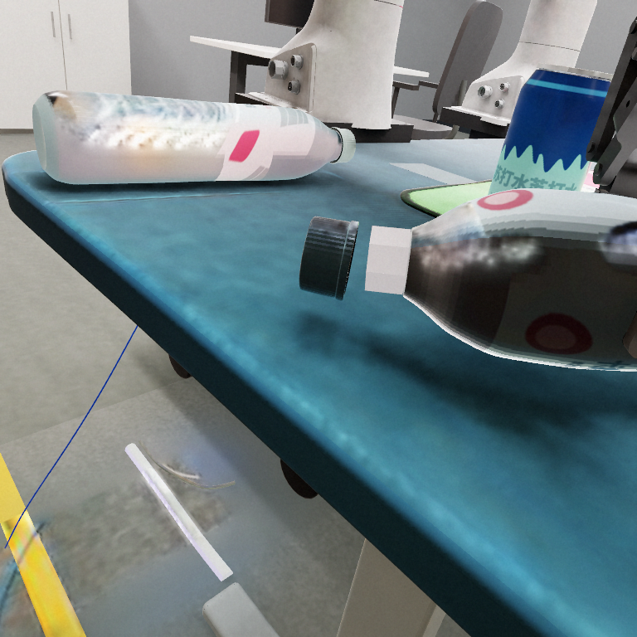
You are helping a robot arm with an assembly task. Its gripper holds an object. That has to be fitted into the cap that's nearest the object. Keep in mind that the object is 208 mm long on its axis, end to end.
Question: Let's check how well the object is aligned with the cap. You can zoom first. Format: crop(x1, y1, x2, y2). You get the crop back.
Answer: crop(300, 80, 620, 400)
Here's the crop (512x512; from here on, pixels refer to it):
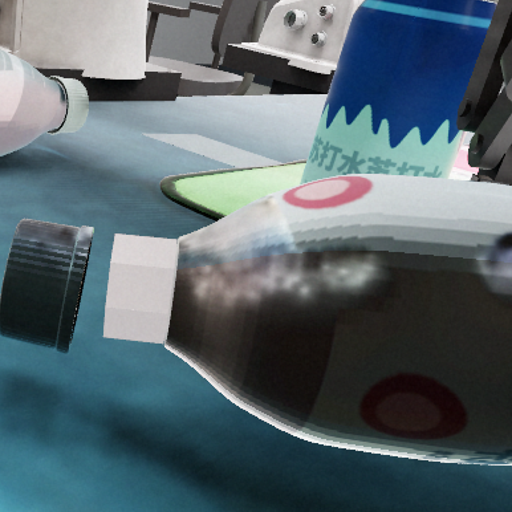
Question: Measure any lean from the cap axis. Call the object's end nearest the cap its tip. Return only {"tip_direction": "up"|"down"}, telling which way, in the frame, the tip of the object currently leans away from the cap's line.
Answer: {"tip_direction": "down"}
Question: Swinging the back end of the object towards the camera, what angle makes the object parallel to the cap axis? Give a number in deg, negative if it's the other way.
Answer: -3
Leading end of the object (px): (109, 286)
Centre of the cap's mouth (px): (80, 291)
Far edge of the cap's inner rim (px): (82, 291)
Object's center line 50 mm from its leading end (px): (308, 307)
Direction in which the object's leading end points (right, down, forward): [-0.98, -0.12, 0.12]
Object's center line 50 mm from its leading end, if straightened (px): (302, 323)
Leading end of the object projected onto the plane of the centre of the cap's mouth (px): (82, 281)
